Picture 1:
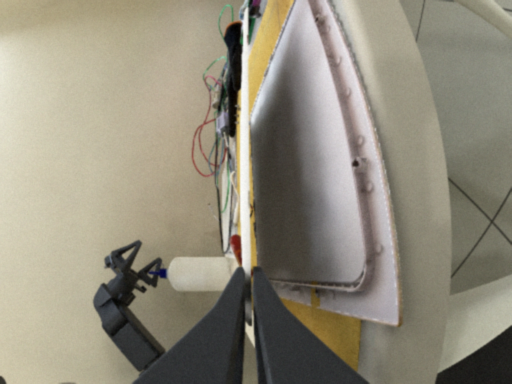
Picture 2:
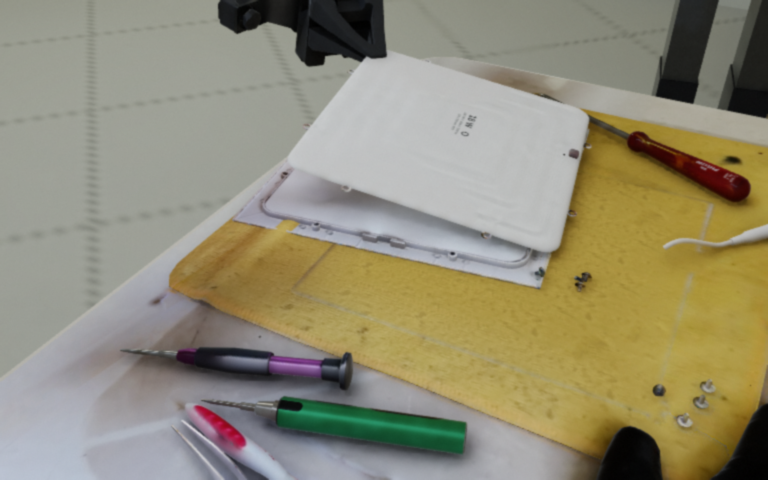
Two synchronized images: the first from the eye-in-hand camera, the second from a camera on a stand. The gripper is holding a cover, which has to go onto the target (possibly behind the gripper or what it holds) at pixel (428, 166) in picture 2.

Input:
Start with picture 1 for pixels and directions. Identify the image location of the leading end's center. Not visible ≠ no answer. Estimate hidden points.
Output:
(248,180)
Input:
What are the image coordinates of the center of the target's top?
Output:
(277,158)
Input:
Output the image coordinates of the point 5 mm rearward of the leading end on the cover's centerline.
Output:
(242,180)
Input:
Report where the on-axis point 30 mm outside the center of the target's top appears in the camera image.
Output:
(239,156)
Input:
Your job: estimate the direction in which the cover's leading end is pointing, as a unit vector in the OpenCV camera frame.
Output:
[1.00, -0.01, 0.03]
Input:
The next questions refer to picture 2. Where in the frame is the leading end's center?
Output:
(452,137)
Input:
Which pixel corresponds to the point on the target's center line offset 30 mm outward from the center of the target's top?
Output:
(429,132)
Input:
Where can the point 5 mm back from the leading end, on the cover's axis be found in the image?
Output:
(453,132)
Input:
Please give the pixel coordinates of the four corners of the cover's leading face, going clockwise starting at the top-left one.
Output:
(370,42), (600,113), (564,266), (270,166)
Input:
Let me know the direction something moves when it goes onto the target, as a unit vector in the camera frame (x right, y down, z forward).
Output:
[0.00, 0.80, 0.60]
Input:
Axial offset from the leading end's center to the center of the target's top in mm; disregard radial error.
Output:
21.1 mm
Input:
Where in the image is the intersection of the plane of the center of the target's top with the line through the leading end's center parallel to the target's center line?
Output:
(450,161)
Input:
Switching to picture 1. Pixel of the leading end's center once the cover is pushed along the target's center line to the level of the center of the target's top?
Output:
(273,180)
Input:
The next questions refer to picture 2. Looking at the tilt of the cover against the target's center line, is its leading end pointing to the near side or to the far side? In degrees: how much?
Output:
far side, 4.8°
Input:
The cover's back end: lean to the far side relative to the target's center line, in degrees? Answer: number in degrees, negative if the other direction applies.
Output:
-4.8
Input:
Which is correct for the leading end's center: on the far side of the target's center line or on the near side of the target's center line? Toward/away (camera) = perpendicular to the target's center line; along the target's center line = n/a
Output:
far side
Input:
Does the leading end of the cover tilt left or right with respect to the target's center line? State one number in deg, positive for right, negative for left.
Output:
-9.2
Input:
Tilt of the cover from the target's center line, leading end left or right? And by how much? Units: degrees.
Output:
left, 9.2°
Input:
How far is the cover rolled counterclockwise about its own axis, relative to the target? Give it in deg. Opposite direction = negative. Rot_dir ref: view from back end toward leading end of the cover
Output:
1.2
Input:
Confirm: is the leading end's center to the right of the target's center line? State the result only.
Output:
yes
